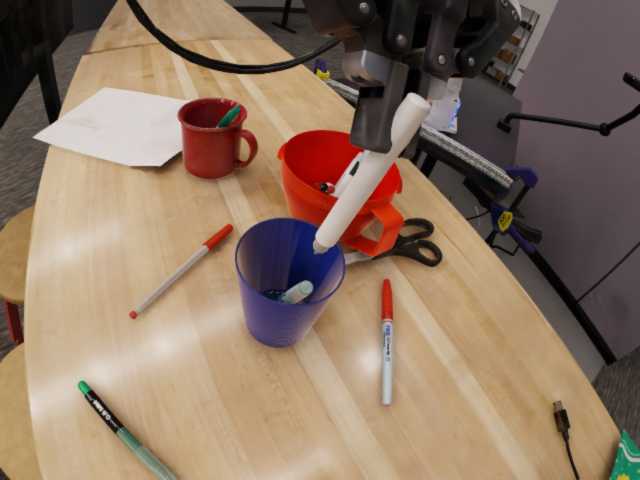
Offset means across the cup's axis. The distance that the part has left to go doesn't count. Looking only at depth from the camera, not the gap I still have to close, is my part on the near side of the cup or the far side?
It's on the near side.
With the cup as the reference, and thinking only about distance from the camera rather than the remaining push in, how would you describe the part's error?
Closer to the camera than the target
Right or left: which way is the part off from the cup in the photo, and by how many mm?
Right, 14 mm
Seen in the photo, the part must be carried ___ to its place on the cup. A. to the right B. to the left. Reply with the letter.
B
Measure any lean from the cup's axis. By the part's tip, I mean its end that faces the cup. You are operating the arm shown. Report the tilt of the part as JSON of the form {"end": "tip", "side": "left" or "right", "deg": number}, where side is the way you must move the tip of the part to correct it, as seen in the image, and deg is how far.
{"end": "tip", "side": "right", "deg": 11}
